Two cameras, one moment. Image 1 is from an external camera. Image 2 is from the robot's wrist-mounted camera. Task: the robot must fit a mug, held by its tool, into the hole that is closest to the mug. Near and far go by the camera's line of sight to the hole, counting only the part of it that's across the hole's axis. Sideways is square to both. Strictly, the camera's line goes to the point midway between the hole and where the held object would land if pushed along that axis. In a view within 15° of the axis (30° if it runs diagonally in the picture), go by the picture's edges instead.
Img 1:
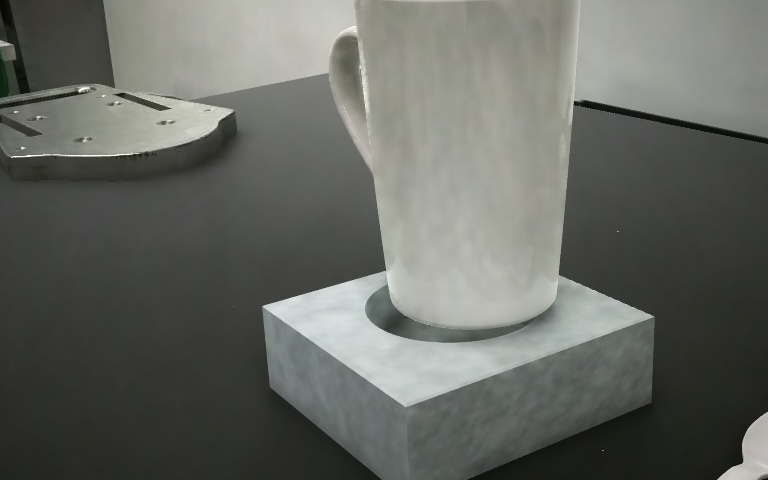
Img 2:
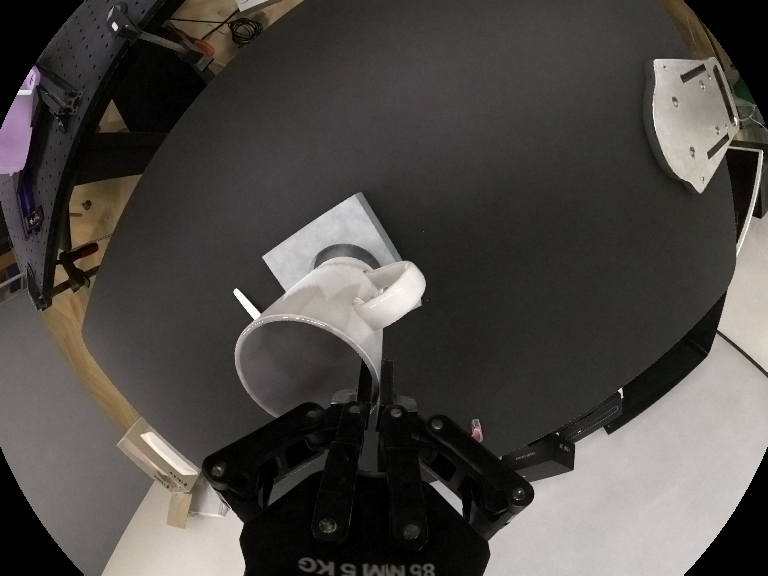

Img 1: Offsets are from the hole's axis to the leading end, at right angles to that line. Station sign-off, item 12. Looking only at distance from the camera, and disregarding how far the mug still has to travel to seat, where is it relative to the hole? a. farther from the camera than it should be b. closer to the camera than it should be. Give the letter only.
a
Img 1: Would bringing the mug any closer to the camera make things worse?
No
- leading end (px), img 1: [472, 294]
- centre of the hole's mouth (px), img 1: [452, 304]
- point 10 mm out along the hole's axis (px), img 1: [452, 281]
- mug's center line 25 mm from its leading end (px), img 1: [471, 238]
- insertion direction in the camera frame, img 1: [0.05, 0.94, 0.34]
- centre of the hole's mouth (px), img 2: [345, 281]
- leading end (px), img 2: [346, 291]
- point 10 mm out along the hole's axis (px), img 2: [343, 285]
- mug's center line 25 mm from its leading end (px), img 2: [340, 303]
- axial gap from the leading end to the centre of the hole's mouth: 3.1 mm
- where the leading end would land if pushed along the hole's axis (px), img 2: [347, 290]
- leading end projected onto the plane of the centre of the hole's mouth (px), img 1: [472, 301]
